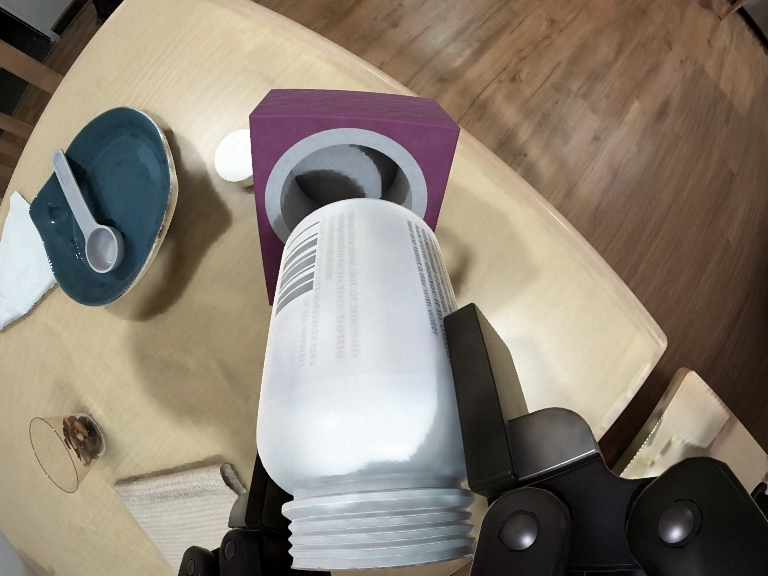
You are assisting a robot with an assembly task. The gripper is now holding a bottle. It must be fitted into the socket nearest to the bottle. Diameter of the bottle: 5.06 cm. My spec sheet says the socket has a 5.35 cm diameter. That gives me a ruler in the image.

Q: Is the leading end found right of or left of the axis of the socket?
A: Right
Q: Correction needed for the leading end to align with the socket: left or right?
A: Left
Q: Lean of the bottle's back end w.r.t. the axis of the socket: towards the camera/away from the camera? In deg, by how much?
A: Away, 1°
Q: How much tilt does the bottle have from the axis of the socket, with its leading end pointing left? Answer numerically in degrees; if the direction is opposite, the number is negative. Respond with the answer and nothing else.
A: -1
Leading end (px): x=361, y=261
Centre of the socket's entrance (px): x=346, y=205
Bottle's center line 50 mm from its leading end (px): x=370, y=404
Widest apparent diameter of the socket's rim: 132 px
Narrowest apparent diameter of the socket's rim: 112 px
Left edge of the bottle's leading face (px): x=287, y=265
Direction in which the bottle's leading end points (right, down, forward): [-0.08, -0.71, 0.69]
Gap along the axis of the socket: 34.7 mm
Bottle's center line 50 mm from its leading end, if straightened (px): x=374, y=403
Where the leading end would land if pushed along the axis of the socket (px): x=357, y=205
